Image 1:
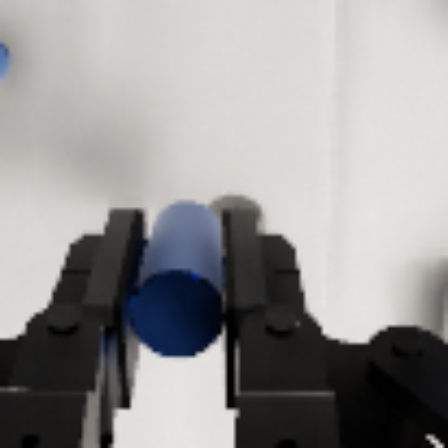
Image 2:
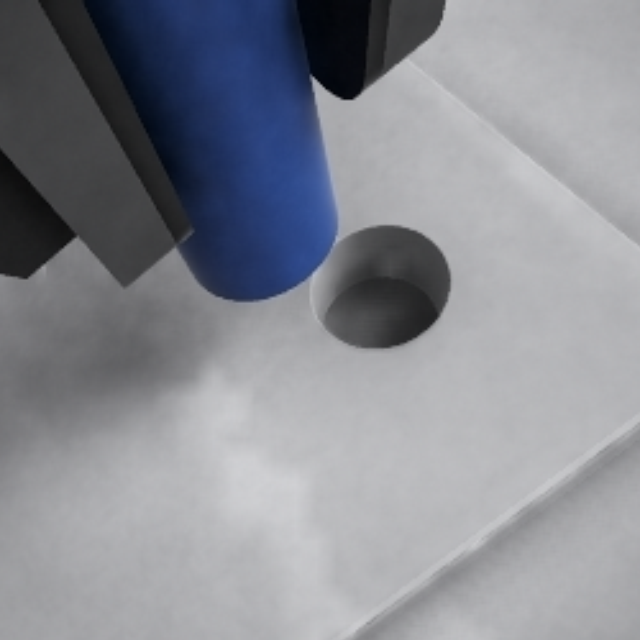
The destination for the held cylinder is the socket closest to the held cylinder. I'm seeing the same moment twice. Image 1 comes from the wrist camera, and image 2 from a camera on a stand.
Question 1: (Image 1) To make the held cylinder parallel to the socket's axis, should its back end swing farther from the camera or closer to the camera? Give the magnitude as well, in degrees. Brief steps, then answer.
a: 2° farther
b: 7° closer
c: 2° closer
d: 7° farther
If it were straight, the held cylinder would be seen about 23° from end-on
It's seen about 16° from end-on
Its back end leans 23 - 16 = 7° closer to the camera, so its leading end points farther from the camera
Answer: d
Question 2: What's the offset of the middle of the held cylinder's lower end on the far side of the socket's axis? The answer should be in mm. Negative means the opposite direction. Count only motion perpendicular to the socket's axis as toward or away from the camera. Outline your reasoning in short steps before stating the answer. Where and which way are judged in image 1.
Image 1: leading end at [186, 234], socket at [232, 225]
Image 2: leading end at [260, 235], socket at [378, 285]
Let g be the gap along the axis, d the offset away from image 1's camera, and s the offset to the right in image 1
s ≈ -10.9 mm
In image 1 it looks 1.5 mm out along the axis: 0.38 g + 0.92 d + 0.07 s = 1.5
In image 2 it looks 6.1 mm out along the axis: 0.46 g - 0.71 d + 0.53 s = 6.1
Solving: g = 18.1 mm, d = -5.0 mm
Answer: -5.0
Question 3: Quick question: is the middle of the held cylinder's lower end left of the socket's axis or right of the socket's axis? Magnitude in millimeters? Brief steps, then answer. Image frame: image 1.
Leading end at [186, 234], socket at [232, 225]
Gap along the axis ≈ 18.0 mm
Pushed straight in, it lands at [189, 206]
Its miss has a component of 43.5 px left
Scale that way ≈ 4.0 px/mm
Offset = 43.5 / 4.0 = 10.9 mm
Answer: Left, 10.9 mm
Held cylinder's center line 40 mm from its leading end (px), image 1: [179, 297]
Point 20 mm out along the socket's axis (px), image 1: [234, 258]
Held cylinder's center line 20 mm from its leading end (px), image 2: [194, 67]
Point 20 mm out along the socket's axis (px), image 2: [376, 185]
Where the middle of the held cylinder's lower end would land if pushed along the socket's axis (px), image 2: [286, 311]
